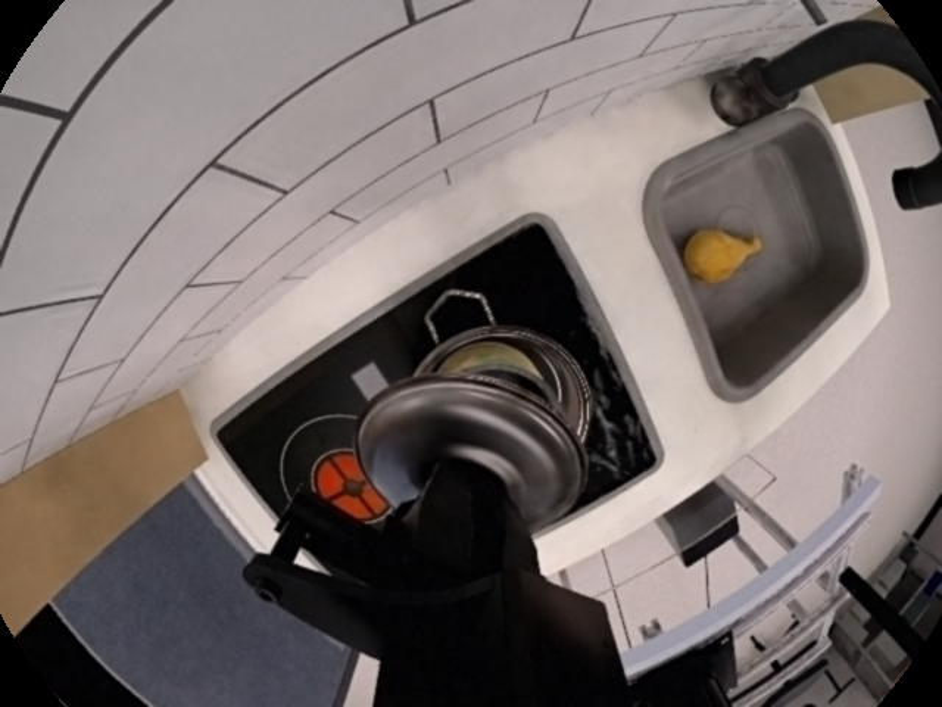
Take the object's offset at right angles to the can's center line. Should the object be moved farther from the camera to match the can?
No
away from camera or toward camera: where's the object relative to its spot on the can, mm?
away from camera, 1.7 mm
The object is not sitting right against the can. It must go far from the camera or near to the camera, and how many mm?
Near to the camera, by 1.7 mm.
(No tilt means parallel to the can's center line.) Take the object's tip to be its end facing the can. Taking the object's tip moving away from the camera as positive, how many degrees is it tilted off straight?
-17°
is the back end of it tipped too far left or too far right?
left
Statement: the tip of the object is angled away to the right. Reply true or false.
true
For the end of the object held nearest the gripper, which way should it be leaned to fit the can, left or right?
right
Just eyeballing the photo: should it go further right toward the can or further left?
It should go further right.
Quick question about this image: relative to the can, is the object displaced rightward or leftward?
It's displaced leftward.
